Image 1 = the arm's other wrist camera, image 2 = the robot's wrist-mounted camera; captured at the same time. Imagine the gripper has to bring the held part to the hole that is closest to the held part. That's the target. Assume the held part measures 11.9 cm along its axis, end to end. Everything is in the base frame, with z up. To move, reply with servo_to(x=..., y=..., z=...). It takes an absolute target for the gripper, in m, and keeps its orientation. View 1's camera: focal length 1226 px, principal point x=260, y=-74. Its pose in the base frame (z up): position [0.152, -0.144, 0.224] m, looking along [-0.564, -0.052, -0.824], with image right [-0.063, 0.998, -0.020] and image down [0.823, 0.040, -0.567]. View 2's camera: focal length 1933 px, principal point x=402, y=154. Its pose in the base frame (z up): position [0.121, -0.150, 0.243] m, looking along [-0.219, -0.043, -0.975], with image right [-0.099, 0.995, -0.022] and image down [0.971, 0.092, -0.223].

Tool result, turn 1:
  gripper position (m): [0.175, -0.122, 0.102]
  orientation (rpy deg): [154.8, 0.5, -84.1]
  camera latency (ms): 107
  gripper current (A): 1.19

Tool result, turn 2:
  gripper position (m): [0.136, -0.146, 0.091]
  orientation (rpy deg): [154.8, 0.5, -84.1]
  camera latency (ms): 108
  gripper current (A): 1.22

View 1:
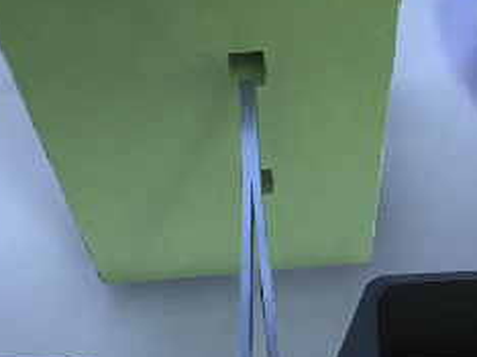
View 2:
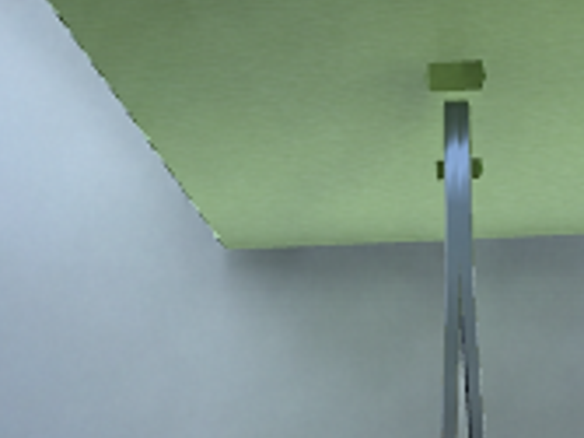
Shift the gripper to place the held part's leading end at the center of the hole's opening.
servo_to(x=0.133, y=-0.146, z=0.089)
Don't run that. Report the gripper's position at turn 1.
[0.175, -0.122, 0.102]
